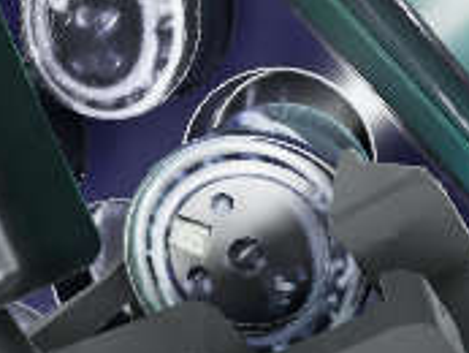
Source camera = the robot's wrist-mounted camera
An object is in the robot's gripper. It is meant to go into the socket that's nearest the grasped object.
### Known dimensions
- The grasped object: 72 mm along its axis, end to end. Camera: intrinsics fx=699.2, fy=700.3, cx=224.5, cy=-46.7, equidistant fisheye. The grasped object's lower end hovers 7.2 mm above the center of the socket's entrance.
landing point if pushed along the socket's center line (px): (284, 189)
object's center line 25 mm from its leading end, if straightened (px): (268, 213)
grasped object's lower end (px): (281, 194)
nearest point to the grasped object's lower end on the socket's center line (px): (272, 168)
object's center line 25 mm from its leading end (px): (271, 212)
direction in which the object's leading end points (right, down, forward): [0.22, 0.09, 0.97]
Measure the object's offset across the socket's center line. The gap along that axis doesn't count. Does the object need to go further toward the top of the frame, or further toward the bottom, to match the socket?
Further toward the top
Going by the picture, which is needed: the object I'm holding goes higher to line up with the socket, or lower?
higher
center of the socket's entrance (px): (276, 164)
